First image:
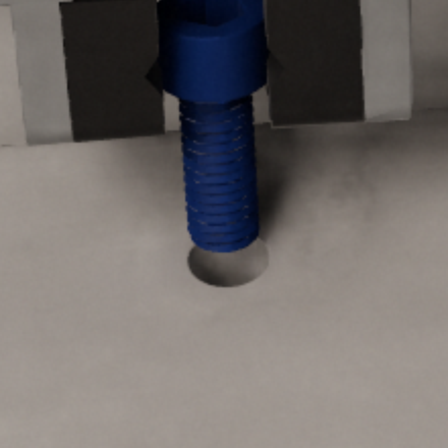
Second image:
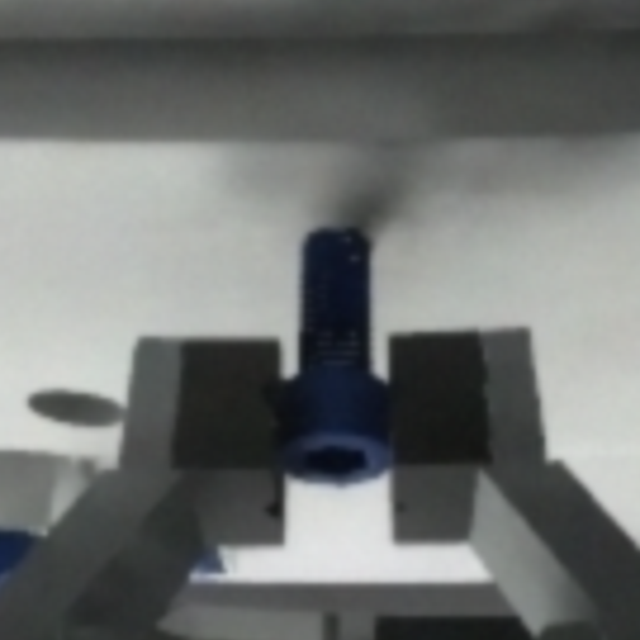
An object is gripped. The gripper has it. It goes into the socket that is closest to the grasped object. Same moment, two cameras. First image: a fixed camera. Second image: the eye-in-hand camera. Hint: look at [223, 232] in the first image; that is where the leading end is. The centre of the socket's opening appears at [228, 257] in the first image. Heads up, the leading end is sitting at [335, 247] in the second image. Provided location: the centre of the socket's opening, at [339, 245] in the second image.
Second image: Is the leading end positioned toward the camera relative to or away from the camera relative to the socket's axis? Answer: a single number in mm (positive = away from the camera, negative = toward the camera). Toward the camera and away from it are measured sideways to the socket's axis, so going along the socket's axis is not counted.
-2.5
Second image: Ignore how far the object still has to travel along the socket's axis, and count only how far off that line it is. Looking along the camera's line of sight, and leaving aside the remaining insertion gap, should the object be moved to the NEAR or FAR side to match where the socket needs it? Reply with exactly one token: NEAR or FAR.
FAR
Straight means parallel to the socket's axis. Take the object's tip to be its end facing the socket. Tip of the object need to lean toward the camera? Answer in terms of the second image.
Yes
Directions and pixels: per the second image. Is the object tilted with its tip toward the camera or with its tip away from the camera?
It's tilted 9° with its tip away from the camera.
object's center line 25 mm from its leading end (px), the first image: [211, 32]
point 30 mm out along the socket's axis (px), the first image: [209, 41]
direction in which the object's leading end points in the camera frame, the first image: [0.07, 0.85, 0.51]
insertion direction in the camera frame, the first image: [0.10, 0.76, 0.64]
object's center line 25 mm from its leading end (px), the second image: [335, 437]
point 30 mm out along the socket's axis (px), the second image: [334, 489]
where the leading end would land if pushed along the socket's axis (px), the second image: [335, 235]
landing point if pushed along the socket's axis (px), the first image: [224, 242]
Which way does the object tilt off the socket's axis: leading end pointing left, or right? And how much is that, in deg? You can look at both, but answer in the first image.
left, 1 degree
